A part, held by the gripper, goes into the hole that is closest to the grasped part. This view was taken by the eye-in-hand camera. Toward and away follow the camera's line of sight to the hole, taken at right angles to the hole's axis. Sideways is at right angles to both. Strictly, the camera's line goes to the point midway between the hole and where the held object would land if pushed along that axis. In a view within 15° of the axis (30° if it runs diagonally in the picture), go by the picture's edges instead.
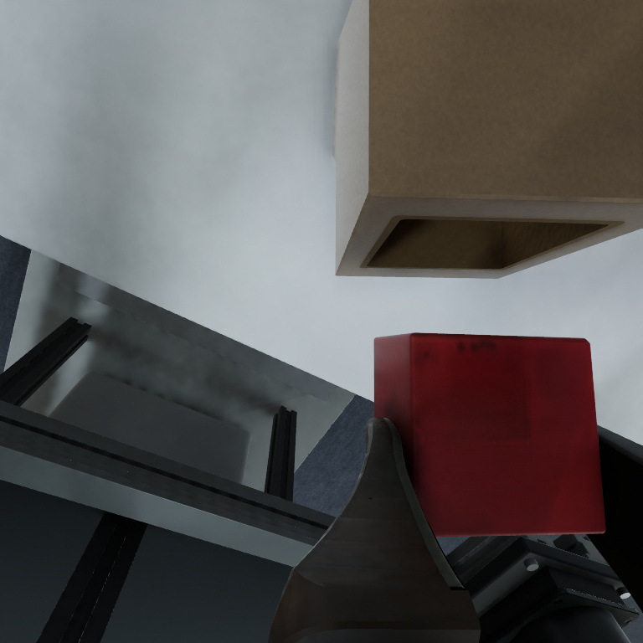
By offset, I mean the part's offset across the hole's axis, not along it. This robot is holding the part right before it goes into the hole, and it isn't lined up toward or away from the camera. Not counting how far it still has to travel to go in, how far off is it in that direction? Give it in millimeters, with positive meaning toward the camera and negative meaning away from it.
-4.7 mm
